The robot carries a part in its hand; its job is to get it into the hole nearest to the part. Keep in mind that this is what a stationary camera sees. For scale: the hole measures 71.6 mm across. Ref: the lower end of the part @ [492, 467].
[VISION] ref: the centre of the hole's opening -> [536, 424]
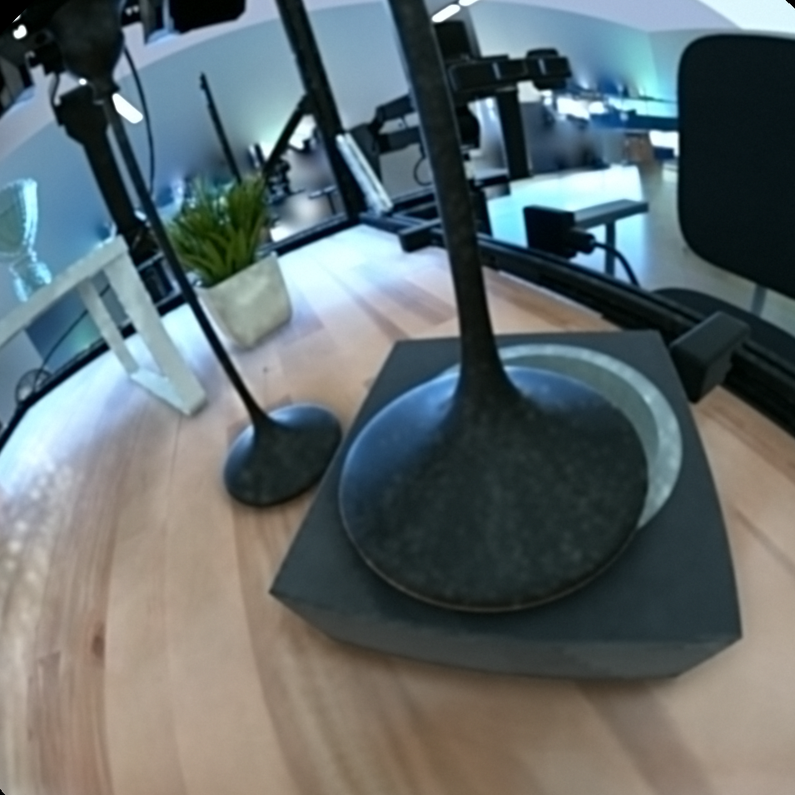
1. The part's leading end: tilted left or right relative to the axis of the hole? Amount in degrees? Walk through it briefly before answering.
Leading end at [492, 467]
50 mm back along its center line: [461, 241]
If it were straight, that would be at [454, 247]
The difference has a component of 6.6 px right
At about 6.53 px/mm, that's 6.6 / 6.53 = 1.0 mm
Its top leans asin(1.0 / 50) = 1° that way, so its leading end points left
Final answer: 1 degree left
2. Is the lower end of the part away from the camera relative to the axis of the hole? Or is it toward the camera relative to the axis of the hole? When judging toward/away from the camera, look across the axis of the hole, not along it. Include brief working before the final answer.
Leading end at [492, 467], hole at [536, 424]
Gap along the axis ≈ 10.6 mm
Pushed straight in, it lands at [496, 495]
Its miss has a component of 67.5 px toward the camera
Scale that way ≈ 2.83 px/mm
Offset = 67.5 / 2.83 = 23.9 mm
Final answer: toward
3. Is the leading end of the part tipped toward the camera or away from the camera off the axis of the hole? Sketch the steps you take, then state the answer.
Leading end at [492, 467]
50 mm back along its center line: [461, 241]
If it were straight, that would be at [454, 247]
The difference has a component of 5.0 px away from the camera
At about 1.87 px/mm, that's 5.0 / 1.87 = 2.7 mm
Its top leans asin(2.7 / 50) = 3° that way, so its leading end points toward the camera
Final answer: toward
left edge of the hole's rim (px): [415, 434]
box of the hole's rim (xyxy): [414, 354, 659, 534]
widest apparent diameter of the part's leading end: 301 px
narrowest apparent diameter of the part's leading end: 230 px
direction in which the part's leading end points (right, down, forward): [0.21, 0.78, 0.59]
